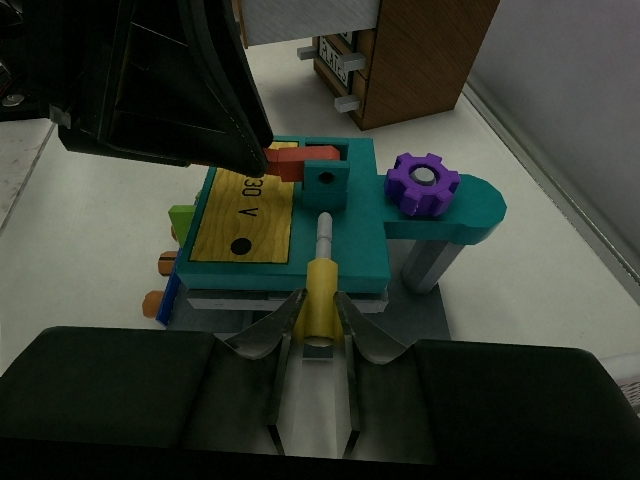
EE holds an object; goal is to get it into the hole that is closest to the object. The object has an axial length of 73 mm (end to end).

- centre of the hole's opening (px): [326, 179]
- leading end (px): [325, 214]
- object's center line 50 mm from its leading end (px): [321, 294]
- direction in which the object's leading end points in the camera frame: [0.05, -0.82, 0.58]
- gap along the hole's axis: 26.5 mm
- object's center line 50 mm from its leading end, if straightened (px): [323, 295]
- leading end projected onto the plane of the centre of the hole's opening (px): [326, 181]
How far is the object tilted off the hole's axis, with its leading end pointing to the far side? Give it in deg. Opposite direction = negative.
1
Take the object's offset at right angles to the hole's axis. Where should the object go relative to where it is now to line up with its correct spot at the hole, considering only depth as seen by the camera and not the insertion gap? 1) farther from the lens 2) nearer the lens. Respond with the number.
2
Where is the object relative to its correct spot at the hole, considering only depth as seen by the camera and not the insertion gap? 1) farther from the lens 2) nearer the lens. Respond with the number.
1
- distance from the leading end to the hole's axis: 2.1 mm
